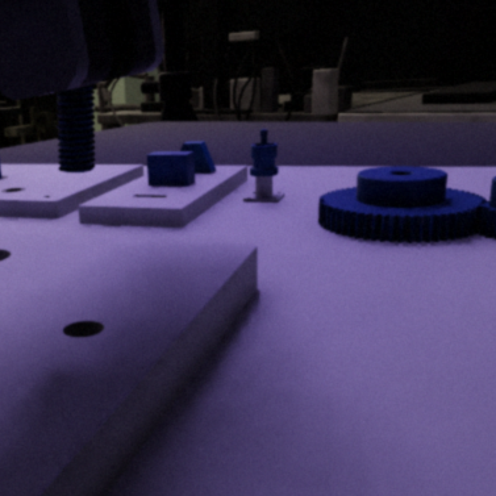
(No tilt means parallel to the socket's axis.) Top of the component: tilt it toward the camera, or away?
Away

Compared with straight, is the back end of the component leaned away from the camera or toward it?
Toward the camera

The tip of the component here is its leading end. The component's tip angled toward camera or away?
away

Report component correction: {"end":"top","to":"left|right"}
{"end":"top","to":"left"}

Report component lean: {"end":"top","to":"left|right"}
{"end":"top","to":"right"}

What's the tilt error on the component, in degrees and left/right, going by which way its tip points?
4° left

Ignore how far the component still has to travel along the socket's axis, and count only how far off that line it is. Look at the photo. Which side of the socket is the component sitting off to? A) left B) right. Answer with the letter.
B

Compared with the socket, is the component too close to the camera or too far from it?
Too far
